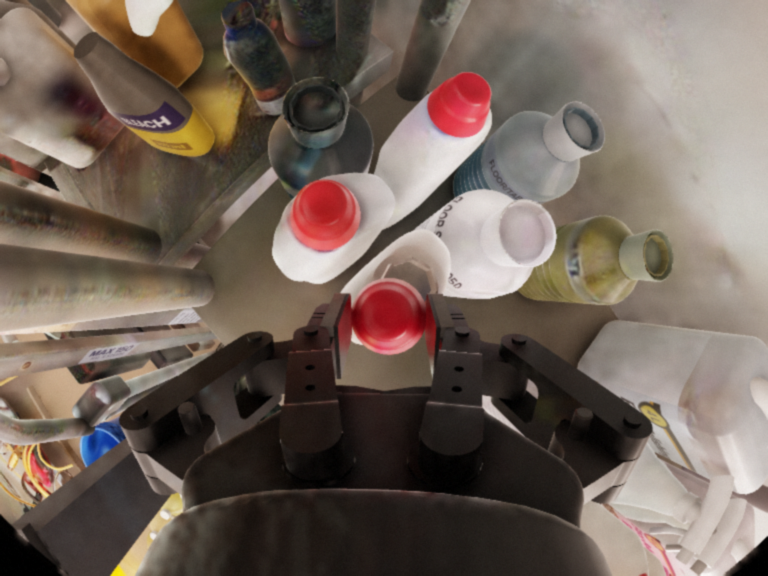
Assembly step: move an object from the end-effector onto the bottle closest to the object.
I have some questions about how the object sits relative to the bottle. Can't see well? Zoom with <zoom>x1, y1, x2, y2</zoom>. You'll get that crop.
<zoom>270, 220, 470, 420</zoom>
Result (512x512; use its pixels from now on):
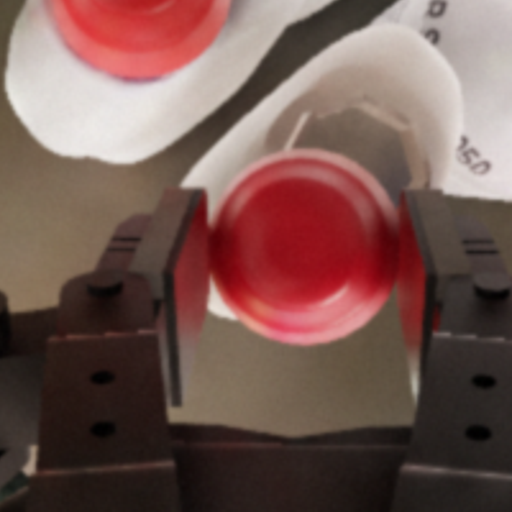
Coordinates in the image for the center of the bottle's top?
(359, 172)
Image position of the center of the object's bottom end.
(304, 246)
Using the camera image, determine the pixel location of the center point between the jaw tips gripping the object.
(302, 253)
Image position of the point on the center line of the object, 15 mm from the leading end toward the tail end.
(301, 245)
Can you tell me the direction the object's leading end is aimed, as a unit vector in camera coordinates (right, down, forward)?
[0.05, 0.09, 1.00]
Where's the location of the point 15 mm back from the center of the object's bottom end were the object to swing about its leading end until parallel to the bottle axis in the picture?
(316, 254)
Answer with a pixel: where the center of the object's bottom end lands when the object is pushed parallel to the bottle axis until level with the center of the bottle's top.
(301, 244)
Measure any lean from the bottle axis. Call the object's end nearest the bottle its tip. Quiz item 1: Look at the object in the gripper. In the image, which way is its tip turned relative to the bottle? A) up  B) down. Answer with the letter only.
B
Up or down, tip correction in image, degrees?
Up 5.3°
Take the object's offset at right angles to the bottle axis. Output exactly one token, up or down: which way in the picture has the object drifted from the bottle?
down
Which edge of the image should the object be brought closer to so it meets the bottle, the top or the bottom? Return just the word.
top
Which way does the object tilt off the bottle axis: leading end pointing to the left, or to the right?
Right
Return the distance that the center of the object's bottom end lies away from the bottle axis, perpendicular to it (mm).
17
